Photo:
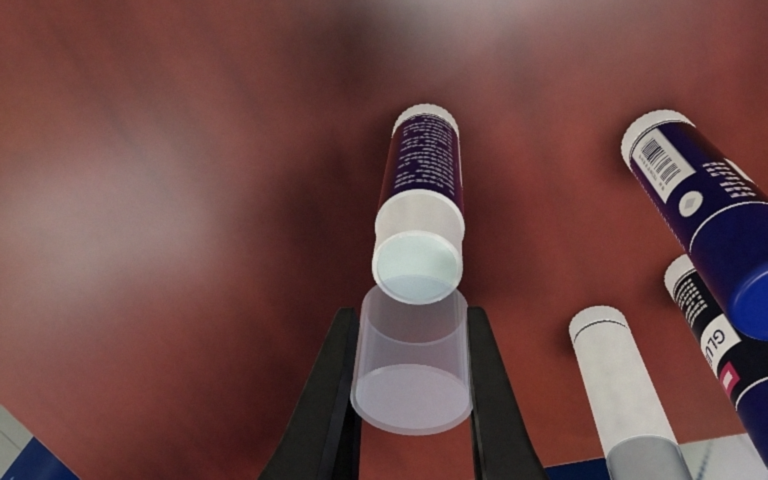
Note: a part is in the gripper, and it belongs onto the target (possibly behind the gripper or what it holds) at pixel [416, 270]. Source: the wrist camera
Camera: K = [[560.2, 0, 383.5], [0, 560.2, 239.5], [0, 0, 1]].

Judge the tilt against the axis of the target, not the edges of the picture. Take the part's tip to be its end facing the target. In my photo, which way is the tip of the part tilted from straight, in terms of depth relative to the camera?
Toward the camera

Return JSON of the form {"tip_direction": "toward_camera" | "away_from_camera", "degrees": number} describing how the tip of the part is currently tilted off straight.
{"tip_direction": "toward_camera", "degrees": 9}

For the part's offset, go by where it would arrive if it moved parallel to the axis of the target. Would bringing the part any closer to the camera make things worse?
No
